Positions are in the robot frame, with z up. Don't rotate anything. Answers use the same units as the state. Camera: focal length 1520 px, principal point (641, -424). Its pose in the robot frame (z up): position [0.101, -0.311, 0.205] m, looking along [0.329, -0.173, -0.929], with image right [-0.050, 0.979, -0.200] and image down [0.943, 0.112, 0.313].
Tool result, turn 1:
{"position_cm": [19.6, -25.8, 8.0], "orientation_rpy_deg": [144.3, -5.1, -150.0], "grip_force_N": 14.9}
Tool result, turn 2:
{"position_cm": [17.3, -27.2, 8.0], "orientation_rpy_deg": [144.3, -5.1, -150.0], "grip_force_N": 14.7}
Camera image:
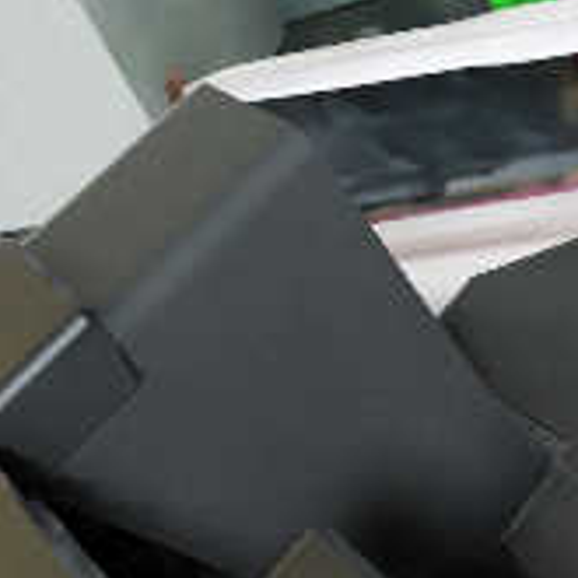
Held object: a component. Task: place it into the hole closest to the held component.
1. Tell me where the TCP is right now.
[17.3, -27.2, 8.0]
